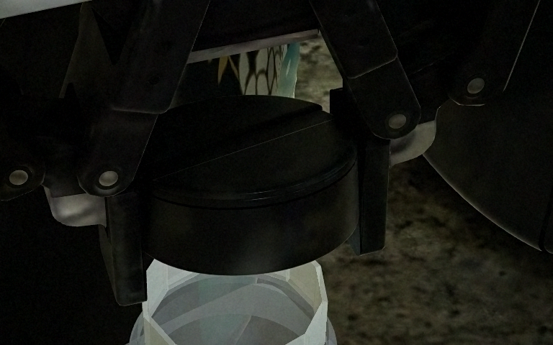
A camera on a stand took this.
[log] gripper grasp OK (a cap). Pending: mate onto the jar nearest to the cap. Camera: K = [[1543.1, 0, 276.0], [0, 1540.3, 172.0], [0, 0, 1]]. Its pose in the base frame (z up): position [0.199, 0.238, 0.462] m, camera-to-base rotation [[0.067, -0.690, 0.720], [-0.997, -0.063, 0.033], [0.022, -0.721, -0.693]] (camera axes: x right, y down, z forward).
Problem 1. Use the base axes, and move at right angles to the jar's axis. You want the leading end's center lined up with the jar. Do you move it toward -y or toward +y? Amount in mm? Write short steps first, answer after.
Move to the right ≈ -2.5 mm, along [0.08, -1.00, 0.00]
Move further from the camera ≈ 6.9 mm, along [1.00, 0.08, 0.00]
y: -2.5 × -1.0 + 6.9 × 0.08 = 3.1 mm
Answer: +y, 3.1 mm

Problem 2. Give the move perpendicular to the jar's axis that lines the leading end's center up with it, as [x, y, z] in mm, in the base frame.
[6.7, 3.1, 0.0]

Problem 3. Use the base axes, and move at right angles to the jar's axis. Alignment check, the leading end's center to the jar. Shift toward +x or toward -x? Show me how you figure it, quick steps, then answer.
Move to the right ≈ -2.5 mm, along [0.08, -1.00, 0.00]
Move further from the camera ≈ 6.9 mm, along [1.00, 0.08, 0.00]
x: -2.5 × 0.08 + 6.9 × 1.0 = 6.7 mm
Answer: +x

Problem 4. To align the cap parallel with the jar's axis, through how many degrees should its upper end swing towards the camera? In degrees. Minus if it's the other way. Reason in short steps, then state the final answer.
Leading end at (244, 219)
20 mm back along its center line: (239, 141)
If it were straight, that would be at (245, 156)
The difference has a component of 18.3 px further from the camera
At about 3.04 px/mm, that's 18.3 / 3.04 = 6.0 mm
Its upper end leans asin(6.0 / 20) = 17° that way, so its leading end points nearer to the camera
Answer: 17

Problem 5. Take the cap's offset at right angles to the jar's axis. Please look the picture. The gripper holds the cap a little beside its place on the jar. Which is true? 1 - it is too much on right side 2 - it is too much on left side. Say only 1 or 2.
1

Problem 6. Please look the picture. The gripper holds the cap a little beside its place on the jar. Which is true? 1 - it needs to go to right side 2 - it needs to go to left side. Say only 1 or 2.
2

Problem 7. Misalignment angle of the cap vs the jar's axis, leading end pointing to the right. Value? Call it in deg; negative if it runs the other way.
4

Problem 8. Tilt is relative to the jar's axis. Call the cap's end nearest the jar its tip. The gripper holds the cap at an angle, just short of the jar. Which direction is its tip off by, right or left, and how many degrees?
Right, 4 degrees

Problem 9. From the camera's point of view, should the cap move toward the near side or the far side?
Toward the far side.

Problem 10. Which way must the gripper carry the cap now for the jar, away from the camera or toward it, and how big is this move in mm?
Away from the camera, 6.9 mm.
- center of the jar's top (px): (233, 290)
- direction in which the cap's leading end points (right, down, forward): [0.05, 0.90, 0.44]
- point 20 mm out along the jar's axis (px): (233, 235)
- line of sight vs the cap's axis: 62°
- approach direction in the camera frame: [-0.02, 0.72, 0.69]
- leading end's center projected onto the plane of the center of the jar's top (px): (243, 311)
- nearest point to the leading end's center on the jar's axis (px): (234, 198)
